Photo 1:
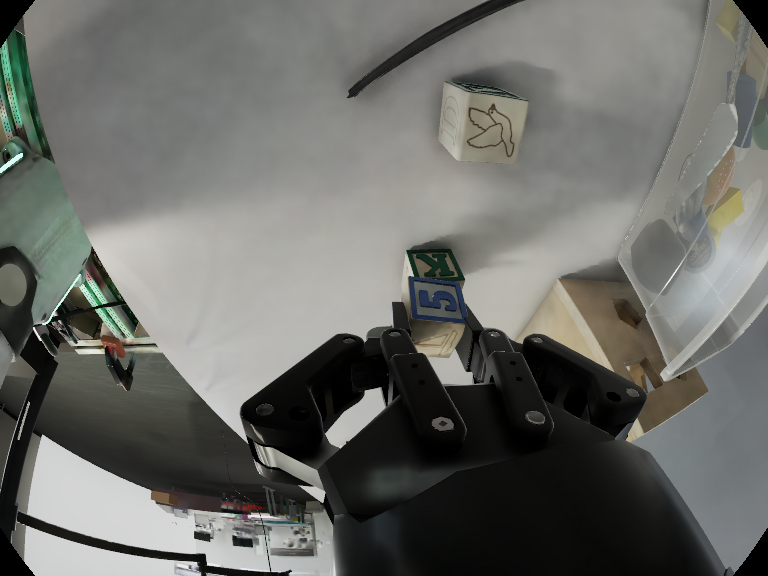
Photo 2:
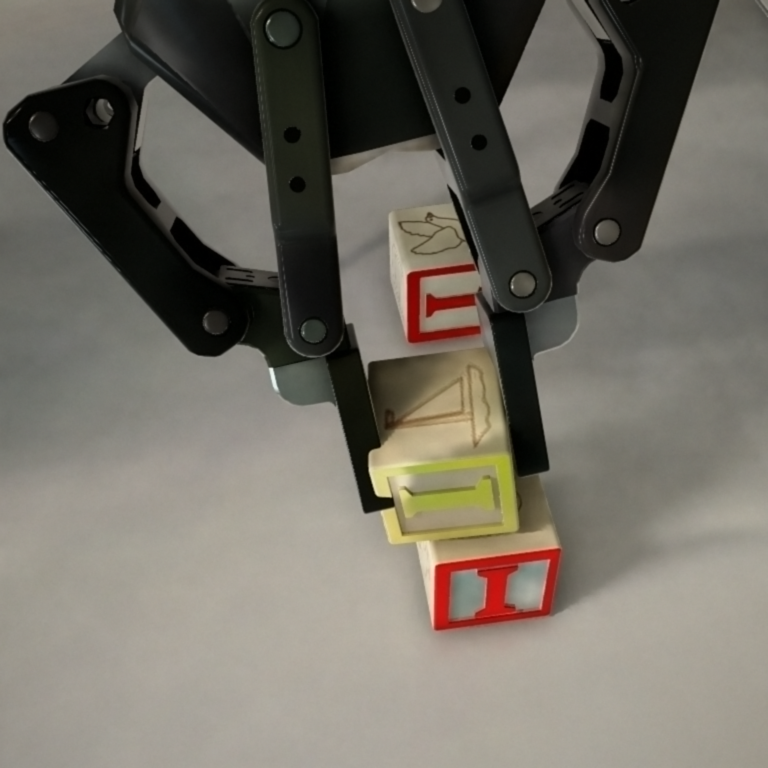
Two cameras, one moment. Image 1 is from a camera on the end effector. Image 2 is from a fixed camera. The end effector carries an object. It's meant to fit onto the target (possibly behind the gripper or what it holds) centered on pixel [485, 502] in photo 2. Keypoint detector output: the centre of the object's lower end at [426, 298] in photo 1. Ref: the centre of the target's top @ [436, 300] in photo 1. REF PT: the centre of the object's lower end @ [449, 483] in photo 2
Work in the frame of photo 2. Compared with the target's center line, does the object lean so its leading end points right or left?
right
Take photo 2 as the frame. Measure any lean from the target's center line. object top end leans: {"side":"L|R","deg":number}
{"side":"L","deg":7.3}
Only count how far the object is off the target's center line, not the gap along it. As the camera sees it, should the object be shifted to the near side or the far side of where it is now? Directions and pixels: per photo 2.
the near side
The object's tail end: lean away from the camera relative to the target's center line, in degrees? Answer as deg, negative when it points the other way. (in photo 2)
-2.4
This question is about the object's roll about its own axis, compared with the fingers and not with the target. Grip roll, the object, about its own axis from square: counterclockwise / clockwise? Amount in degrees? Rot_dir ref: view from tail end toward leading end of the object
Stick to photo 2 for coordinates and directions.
clockwise, 8.2°
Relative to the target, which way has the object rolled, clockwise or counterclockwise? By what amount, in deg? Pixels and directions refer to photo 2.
clockwise, 6.9°
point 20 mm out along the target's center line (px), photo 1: [445, 327]
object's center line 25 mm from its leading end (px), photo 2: [437, 417]
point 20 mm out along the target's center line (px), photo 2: [489, 448]
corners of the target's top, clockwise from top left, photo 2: [412, 459], [531, 444], [563, 548], [434, 566]
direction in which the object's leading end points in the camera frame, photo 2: [0.16, 0.66, 0.74]
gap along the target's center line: 2.3 mm
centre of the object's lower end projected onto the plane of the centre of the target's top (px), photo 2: [449, 489]
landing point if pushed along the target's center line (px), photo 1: [425, 295]
